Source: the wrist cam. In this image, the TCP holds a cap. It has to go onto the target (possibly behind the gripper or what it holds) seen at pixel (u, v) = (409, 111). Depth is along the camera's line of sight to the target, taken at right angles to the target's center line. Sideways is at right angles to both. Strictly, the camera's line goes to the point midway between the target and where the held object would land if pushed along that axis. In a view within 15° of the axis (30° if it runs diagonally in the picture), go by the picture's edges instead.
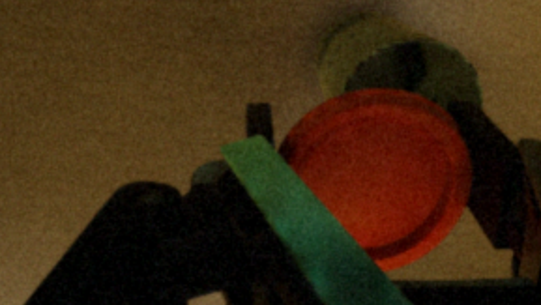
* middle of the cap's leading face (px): [369, 176]
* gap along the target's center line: 0.0247 m
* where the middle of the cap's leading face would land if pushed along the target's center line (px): [350, 136]
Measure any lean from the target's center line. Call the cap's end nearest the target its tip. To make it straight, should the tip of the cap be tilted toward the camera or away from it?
The tip should be tilted 4° away from the camera.
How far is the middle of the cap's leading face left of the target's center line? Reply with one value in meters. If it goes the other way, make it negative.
0.0192
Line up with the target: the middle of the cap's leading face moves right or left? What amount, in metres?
right, 0.0192 m
